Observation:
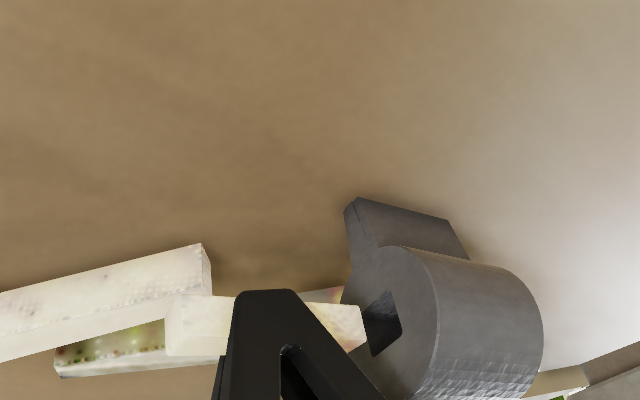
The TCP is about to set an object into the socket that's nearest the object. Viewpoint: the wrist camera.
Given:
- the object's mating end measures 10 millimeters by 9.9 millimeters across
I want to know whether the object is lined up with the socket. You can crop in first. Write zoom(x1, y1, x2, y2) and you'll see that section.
zoom(270, 220, 450, 400)
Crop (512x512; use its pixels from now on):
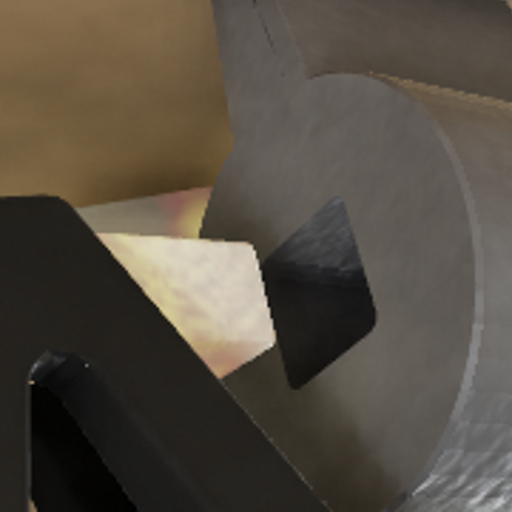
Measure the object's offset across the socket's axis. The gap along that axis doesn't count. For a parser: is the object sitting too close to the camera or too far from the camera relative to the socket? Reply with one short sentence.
It is too far from the camera.
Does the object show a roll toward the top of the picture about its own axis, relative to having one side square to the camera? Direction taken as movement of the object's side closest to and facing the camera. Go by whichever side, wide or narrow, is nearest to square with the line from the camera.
yes
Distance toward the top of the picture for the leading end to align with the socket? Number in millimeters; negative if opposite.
+2.3
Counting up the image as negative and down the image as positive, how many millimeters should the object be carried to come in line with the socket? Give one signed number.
-2.3 mm
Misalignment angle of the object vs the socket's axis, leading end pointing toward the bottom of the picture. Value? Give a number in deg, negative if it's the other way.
-4
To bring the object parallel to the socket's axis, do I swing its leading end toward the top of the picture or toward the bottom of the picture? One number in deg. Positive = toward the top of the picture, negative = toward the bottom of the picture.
-4
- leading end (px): (243, 311)
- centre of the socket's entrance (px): (315, 293)
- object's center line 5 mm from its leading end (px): (196, 310)
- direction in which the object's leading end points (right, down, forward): [0.86, 0.14, 0.49]
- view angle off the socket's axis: 51°
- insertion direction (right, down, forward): [0.84, 0.21, 0.51]
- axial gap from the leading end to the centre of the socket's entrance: 7.0 mm
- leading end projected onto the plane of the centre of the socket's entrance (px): (304, 318)
